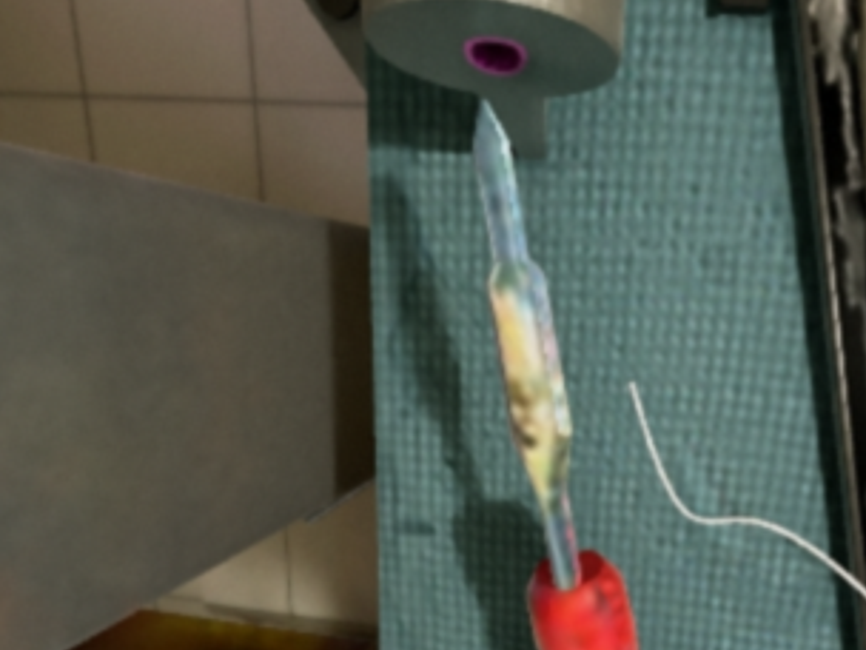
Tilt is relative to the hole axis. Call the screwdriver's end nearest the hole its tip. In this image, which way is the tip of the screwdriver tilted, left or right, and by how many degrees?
Left, 15.6 degrees

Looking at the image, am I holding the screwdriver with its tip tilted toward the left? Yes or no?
Yes

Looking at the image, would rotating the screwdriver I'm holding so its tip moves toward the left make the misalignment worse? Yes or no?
Yes

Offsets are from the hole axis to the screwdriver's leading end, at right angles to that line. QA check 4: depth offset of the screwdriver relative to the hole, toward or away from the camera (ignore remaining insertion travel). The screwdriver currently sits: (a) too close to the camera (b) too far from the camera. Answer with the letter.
b

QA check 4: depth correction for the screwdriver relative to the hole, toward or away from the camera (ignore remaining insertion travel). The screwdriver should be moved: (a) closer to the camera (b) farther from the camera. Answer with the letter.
a

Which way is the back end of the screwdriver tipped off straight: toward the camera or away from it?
The back end is tipped away from the camera.

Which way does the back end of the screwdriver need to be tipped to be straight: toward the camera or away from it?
The back end needs to be tipped toward the camera.

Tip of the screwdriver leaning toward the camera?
Yes

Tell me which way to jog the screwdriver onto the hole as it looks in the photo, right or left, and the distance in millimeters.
Right, 1.8 millimeters

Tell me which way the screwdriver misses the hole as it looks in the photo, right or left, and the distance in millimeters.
Left, 1.8 millimeters

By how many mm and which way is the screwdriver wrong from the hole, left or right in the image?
1.8 mm left
